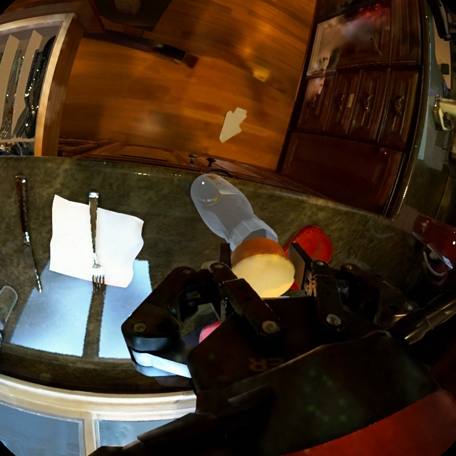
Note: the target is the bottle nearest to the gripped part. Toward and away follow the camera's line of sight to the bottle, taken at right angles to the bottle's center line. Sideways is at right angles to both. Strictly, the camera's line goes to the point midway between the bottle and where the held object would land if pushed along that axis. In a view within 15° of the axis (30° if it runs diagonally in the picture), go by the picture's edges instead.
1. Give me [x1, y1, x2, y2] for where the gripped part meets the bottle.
[200, 190, 320, 310]
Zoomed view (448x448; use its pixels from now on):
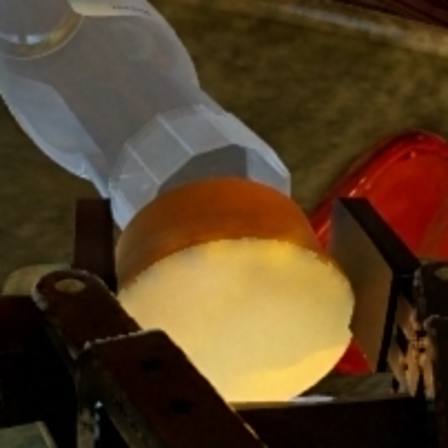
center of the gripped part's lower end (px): x=215, y=261
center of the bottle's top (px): x=218, y=215
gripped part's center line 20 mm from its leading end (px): x=227, y=325
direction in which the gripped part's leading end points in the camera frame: [-0.02, -0.53, 0.85]
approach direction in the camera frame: [-0.33, -0.42, 0.85]
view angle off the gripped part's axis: 41.7 degrees
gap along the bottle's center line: 14 mm
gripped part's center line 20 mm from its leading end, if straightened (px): x=258, y=313
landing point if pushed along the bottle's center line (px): x=189, y=228

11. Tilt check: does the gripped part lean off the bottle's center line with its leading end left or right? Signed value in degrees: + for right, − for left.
+17.9

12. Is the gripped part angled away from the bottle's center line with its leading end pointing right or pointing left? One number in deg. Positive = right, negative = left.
+17.9

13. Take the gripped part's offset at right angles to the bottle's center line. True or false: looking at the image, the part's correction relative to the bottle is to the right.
True
